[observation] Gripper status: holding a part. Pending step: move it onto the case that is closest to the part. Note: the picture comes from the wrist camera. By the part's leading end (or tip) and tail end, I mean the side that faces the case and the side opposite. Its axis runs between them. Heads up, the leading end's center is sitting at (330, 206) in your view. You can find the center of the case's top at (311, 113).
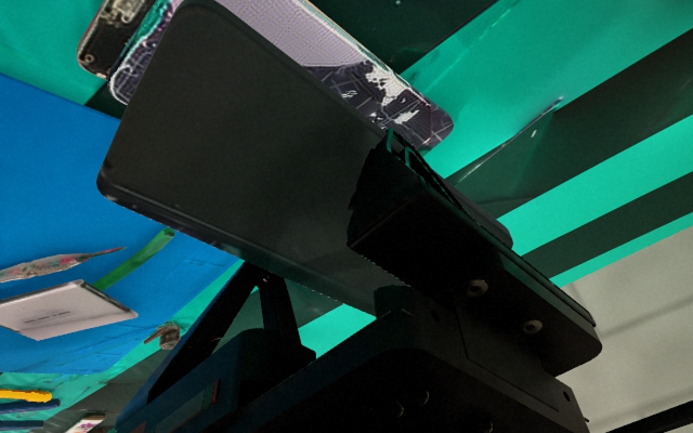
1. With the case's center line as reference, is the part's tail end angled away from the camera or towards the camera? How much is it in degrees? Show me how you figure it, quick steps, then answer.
If it were straight, the part would be seen about 56° from end-on
It's seen about 45° from end-on
Its tail end leans 56 - 45 = 11° towards the camera, so its leading end points away from the camera
Final answer: 11 deg towards

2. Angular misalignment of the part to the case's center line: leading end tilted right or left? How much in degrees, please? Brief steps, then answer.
Leading end at (330, 206)
10 mm back along its center line: (332, 225)
If it were straight, that would be at (336, 228)
The difference has a component of 3.2 px left
At about 2.76 px/mm, that's 3.2 / 2.76 = 1.2 mm
Its tail end leans asin(1.2 / 10) = 7° that way, so its leading end points right
Final answer: 7 deg right

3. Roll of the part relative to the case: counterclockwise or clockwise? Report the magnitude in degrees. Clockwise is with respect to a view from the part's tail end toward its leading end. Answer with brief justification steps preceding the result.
Across its leading end, its midline runs from (268, 258) to (406, 141)
Matched to the case, that would run from (267, 258) to (407, 142)
So it's rolled about 1° counterclockwise
Final answer: 1 deg counterclockwise

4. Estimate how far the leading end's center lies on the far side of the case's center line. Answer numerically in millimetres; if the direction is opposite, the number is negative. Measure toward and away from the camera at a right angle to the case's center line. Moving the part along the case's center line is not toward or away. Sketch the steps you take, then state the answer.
Leading end at (330, 206), case at (311, 113)
Gap along the axis ≈ 58.2 mm
Pushed straight on, it lands at (302, 100)
Its miss has a component of 15.1 px towards the camera
Scale that way ≈ 1.65 px/mm
Offset = 15.1 / 1.65 = 9.2 mm
Final answer: -9.2
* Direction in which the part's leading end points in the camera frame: [-0.09, -0.72, 0.68]
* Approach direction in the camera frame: [-0.23, -0.81, 0.54]
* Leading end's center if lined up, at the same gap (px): (340, 217)
